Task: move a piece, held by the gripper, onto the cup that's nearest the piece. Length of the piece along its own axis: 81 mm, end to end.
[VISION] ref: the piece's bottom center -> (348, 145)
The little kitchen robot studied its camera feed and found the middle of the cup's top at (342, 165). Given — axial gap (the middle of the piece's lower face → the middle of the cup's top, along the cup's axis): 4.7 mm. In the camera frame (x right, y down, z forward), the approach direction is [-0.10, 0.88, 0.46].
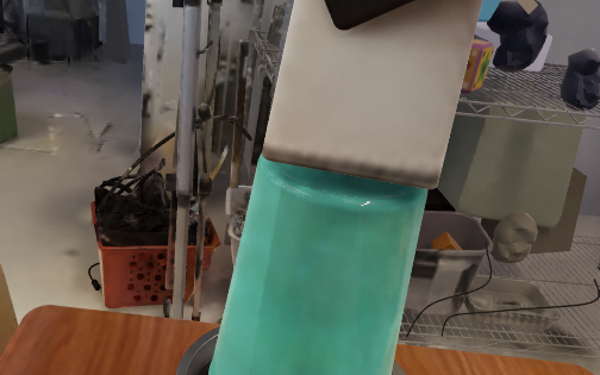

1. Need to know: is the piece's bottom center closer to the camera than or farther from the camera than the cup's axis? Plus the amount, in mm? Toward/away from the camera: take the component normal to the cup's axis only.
Farther, 0.4 mm

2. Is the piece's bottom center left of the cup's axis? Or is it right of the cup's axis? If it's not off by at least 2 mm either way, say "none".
none

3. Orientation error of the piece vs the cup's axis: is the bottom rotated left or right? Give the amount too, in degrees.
Left, 1°

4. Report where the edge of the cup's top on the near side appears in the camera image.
(335, 198)

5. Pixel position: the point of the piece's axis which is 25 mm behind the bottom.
(374, 31)

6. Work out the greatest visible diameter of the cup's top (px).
170 px

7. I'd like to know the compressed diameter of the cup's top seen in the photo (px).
60 px

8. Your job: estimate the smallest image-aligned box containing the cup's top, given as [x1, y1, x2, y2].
[259, 135, 427, 203]

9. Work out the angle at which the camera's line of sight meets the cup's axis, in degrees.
69°

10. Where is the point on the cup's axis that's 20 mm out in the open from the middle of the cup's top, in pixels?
(361, 77)

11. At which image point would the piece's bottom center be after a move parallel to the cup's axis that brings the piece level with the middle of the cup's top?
(343, 165)

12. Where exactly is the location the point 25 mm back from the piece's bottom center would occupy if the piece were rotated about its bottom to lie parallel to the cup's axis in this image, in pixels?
(372, 30)
